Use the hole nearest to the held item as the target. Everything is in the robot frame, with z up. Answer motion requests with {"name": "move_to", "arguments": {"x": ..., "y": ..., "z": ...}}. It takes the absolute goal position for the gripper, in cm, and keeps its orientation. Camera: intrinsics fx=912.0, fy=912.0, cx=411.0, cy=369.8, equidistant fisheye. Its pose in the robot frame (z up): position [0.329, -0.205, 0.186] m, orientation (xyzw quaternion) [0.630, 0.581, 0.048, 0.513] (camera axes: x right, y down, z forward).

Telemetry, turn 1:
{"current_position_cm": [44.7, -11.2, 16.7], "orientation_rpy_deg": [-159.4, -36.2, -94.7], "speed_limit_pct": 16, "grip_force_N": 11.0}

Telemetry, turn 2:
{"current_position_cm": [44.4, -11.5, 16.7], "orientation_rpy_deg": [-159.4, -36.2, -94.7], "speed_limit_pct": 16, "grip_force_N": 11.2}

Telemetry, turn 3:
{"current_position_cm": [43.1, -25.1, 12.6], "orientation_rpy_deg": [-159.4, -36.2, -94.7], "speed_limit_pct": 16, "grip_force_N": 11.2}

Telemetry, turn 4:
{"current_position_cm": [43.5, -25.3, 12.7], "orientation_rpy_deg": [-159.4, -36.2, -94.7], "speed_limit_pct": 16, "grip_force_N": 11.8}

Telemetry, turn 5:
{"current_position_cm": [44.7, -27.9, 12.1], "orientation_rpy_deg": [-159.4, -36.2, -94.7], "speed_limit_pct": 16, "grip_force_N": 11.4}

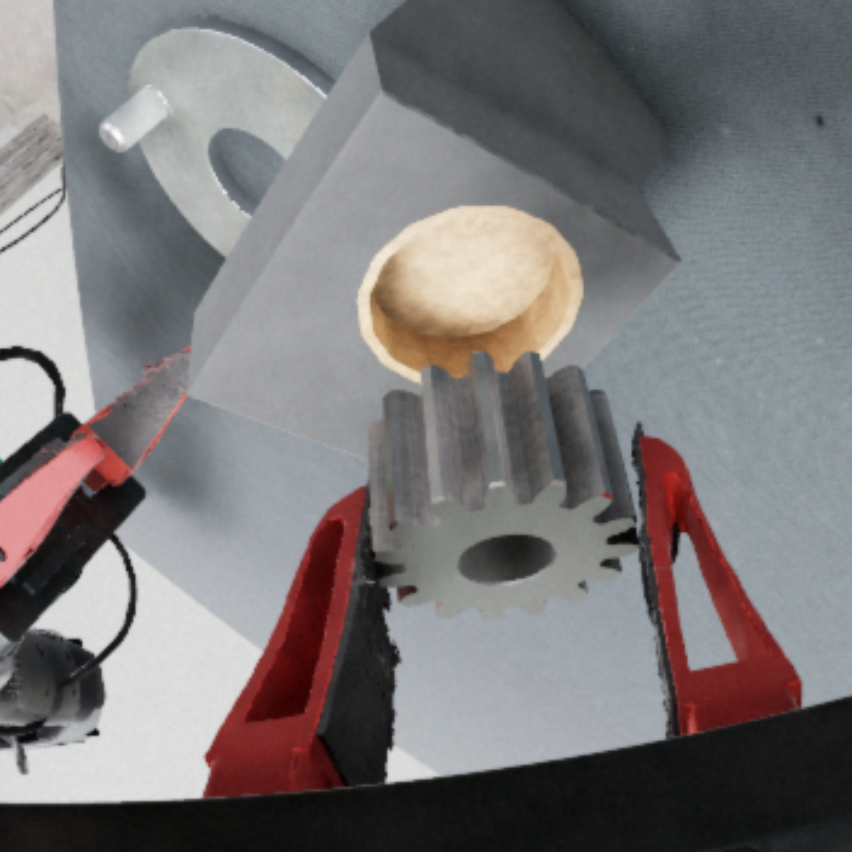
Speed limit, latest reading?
16%
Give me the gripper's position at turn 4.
[43.5, -25.3, 12.7]
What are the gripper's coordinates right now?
[44.7, -27.9, 12.1]
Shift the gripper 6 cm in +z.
{"name": "move_to", "arguments": {"x": 44.7, "y": -27.9, "z": 18.1}}
